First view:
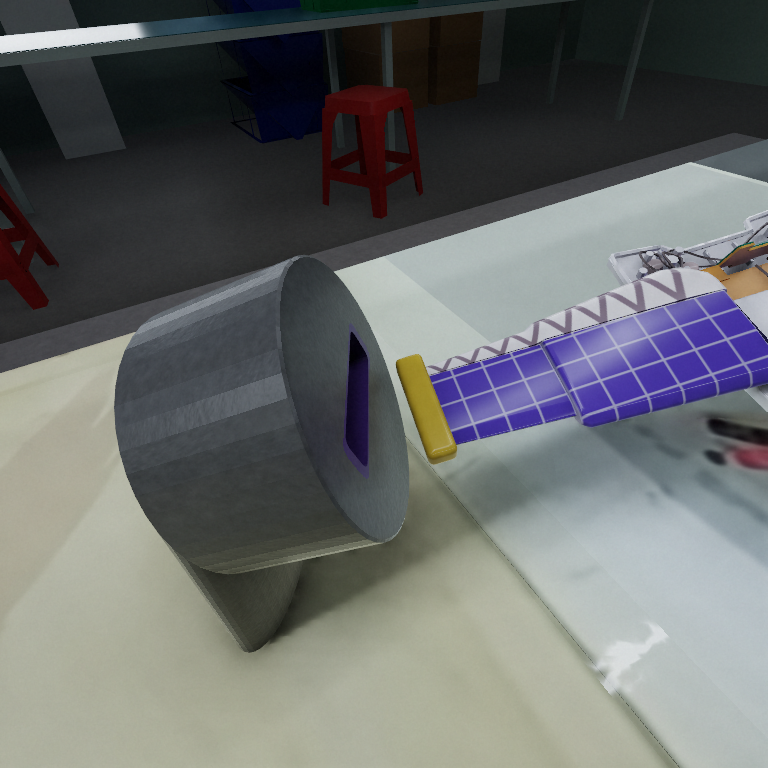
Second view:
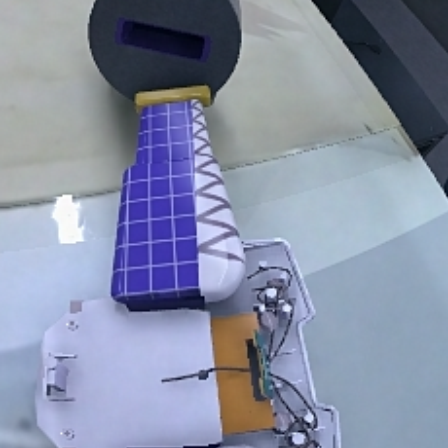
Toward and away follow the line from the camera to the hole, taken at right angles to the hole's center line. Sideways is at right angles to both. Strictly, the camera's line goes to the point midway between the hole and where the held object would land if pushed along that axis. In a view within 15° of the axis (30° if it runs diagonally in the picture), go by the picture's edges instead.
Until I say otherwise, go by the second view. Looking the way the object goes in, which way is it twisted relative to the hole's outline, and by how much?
Counterclockwise, 15.5°
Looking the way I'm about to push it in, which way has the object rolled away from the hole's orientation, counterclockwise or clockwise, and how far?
Counterclockwise, 15.5°.
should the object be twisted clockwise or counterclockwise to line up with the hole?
clockwise
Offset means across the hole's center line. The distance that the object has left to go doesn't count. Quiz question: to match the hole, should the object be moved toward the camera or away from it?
Toward it
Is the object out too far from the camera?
Yes
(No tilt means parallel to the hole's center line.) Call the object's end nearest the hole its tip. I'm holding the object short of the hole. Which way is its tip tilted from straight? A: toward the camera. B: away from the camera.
A
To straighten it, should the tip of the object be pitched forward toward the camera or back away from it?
The tip should be pitched back away from the camera.
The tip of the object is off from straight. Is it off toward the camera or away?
toward
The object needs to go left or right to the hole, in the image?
Left
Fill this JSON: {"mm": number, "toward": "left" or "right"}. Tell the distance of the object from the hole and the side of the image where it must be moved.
{"mm": 16, "toward": "left"}
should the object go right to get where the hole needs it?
no
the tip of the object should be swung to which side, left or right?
right
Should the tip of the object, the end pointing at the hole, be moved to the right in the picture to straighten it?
Yes
